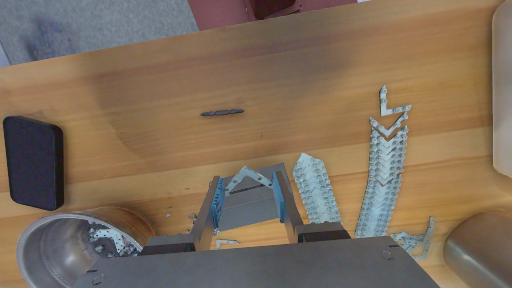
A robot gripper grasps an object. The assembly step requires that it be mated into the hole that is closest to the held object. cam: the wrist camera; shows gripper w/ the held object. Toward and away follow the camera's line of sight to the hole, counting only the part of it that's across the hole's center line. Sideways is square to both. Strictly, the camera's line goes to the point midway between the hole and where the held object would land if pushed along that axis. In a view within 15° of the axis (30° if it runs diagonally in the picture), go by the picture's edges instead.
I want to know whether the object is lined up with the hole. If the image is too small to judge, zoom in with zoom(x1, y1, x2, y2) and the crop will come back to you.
zoom(200, 120, 300, 220)
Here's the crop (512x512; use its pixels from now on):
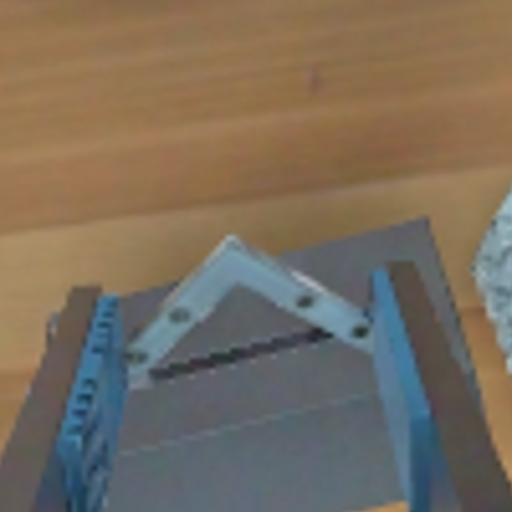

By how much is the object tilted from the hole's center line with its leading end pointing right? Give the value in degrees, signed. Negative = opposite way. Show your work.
Leading end at [253, 367]
30 mm back along its center line: [233, 257]
If it were straight, that would be at [206, 268]
The difference has a component of 28.9 px right
At about 5.5 px/mm, that's 28.9 / 5.5 = 5.3 mm
Its tail end leans asin(5.3 / 30) = 10° that way, so its leading end points left
Final answer: -10

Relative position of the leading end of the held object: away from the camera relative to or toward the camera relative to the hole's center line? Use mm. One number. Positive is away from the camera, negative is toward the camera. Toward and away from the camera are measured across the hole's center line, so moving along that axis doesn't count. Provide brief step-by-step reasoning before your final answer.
Leading end at [253, 367], hole at [256, 350]
Gap along the axis ≈ 19.9 mm
Pushed straight in, it lands at [279, 423]
Its miss has a component of 75.5 px toward the camera
Scale that way ≈ 3.56 px/mm
Offset = 75.5 / 3.56 = 21.2 mm
Final answer: -21.2

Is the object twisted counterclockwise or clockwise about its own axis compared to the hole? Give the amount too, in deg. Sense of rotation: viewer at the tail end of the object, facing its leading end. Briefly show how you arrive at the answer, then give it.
Across its leading end, its midline runs from [128, 381] to [377, 352]
Matched to the hole, that would run from [128, 383] to [377, 350]
So it's rolled about 1° clockwise
Final answer: clockwise, 1°
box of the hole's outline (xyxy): [146, 314, 368, 385]
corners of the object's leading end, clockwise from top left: [128, 377], [377, 348], [378, 356], [128, 385]
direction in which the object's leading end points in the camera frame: [0.10, 0.82, 0.56]
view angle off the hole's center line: 41°
